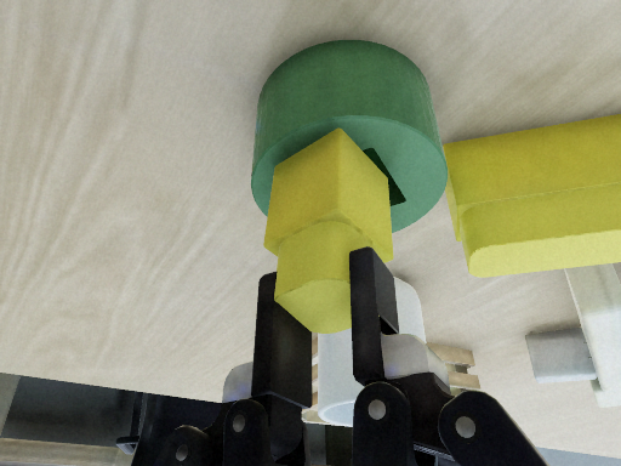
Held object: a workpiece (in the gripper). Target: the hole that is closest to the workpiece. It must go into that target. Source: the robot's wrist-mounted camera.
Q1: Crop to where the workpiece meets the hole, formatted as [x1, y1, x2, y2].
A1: [180, 0, 550, 370]
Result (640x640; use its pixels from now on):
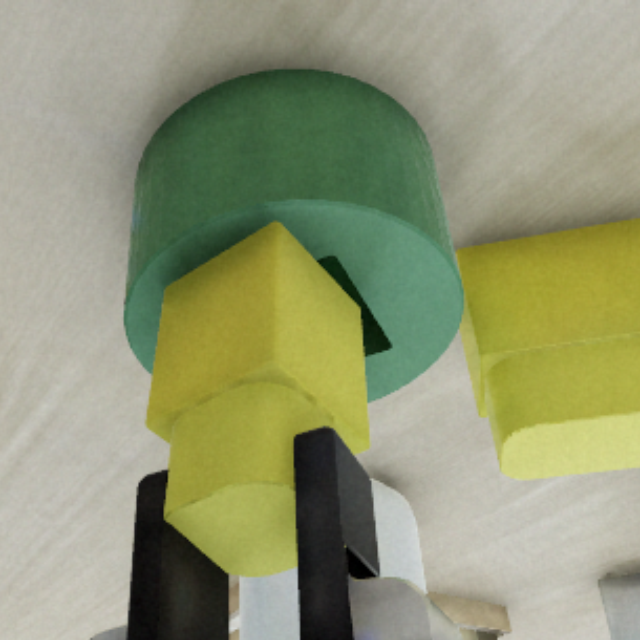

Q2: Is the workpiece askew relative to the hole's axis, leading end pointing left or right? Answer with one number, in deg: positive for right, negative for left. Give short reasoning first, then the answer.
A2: Leading end at (263, 298)
50 mm back along its center line: (256, 492)
If it were straight, that would be at (271, 505)
The difference has a component of 14.0 px left
At about 5.51 px/mm, that's 14.0 / 5.51 = 2.5 mm
Its tail end leans asin(2.5 / 50) = 3° that way, so its leading end points right
Answer: 3

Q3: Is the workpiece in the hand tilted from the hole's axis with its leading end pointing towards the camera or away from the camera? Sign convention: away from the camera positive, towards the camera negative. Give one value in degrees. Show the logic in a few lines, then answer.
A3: If it were straight, the workpiece would be seen about 49° from end-on
It's seen about 43° from end-on
Its tail end leans 49 - 43 = 6° towards the camera, so its leading end points away from the camera
Answer: 6

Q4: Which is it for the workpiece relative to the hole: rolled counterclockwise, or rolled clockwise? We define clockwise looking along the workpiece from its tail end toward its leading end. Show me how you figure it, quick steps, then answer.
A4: Across its leading end, its midline runs from (209, 328) to (322, 266)
Matched to the hole, that would run from (201, 321) to (329, 275)
So it's rolled about 11° counterclockwise
Answer: counterclockwise

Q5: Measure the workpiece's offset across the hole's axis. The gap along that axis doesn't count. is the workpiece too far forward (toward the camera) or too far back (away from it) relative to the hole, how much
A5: too far forward, 13.8 mm

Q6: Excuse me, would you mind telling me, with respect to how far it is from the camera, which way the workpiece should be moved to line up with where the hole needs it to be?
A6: Farther from the camera

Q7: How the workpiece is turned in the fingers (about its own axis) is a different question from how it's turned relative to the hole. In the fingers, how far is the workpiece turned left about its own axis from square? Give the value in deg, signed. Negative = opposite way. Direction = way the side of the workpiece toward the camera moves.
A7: 11
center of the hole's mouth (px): (292, 329)
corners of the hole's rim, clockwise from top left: (183, 310), (334, 253), (394, 348), (258, 390)
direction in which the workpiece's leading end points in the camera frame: [0.05, -0.77, 0.63]
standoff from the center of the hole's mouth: 2.0 mm
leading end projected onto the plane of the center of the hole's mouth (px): (262, 292)
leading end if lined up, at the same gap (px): (292, 336)
